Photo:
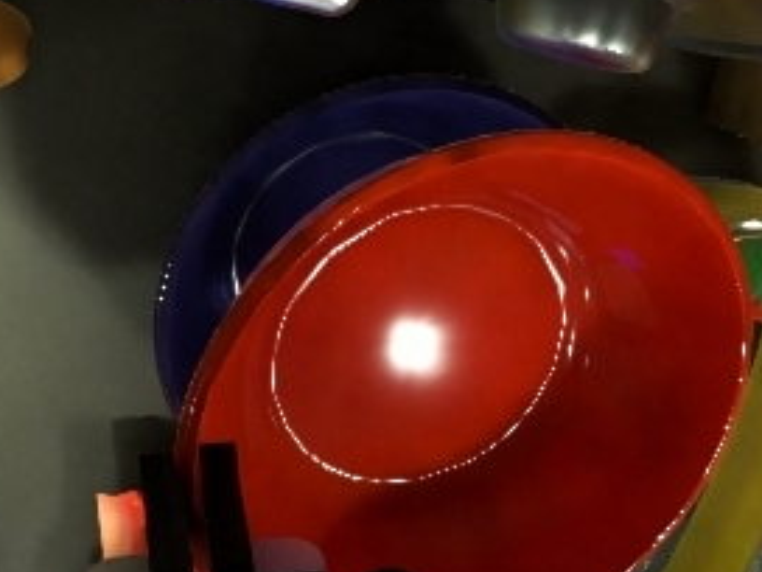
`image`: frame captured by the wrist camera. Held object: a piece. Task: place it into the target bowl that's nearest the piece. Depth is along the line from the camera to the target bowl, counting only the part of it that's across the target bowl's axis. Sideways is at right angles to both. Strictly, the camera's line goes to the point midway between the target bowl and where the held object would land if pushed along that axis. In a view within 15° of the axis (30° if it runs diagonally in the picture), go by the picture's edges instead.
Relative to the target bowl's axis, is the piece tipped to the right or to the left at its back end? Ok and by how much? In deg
Right, 2 degrees
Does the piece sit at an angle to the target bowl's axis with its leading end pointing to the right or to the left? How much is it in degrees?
Left, 2 degrees
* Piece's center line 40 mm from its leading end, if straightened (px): (486, 441)
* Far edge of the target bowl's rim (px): (501, 463)
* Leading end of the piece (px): (426, 352)
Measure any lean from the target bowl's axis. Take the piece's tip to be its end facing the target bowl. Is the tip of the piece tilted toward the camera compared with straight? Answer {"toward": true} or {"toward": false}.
{"toward": false}
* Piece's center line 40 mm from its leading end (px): (490, 434)
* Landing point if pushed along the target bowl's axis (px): (407, 324)
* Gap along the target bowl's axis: 15.5 mm
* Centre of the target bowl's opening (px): (408, 325)
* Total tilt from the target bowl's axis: 3 degrees
